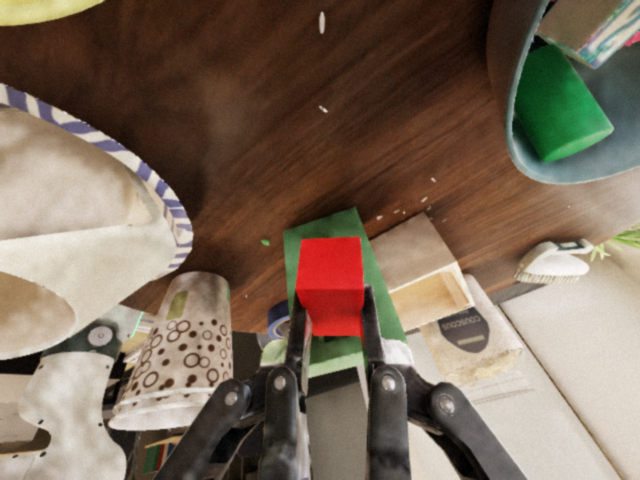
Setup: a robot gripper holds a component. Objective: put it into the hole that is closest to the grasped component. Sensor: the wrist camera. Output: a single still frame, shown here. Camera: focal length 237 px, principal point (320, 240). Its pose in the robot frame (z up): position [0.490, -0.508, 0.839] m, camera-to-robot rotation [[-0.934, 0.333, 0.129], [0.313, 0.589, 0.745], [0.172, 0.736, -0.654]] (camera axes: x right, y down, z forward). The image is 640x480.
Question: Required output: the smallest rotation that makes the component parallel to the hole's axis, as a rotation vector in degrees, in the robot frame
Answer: [1, 0, 11]
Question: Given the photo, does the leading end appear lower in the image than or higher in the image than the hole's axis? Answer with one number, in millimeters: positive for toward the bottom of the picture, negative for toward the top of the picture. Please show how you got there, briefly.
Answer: Leading end at (337, 313), hole at (339, 312)
Gap along the axis ≈ 9.4 mm
Pushed straight in, it lands at (340, 318)
Its miss has a component of 6.3 px toward the bottom of the picture
Scale that way ≈ 1.45 px/mm
Offset = 6.3 / 1.45 = 4.3 mm
Final answer: 4.3
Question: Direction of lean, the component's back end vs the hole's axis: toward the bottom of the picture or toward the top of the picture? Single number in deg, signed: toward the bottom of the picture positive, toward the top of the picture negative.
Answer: -1
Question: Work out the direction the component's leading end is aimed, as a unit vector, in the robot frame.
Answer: [0.21, 0.98, -0.01]
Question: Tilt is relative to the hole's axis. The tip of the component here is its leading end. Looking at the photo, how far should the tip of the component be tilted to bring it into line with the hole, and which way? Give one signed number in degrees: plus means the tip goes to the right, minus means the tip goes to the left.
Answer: 11°
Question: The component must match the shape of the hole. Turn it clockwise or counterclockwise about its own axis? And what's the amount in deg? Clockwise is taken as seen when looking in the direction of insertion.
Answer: 12 degrees counterclockwise
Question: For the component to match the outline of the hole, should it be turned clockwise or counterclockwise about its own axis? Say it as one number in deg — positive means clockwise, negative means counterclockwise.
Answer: -12
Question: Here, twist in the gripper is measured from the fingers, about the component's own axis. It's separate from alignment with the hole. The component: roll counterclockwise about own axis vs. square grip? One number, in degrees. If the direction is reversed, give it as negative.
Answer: -1
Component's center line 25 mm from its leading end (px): (334, 295)
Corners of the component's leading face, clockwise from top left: (316, 293), (358, 293), (361, 336), (313, 336)
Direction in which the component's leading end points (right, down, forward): [0.11, 0.64, 0.76]
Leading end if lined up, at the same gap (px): (336, 307)
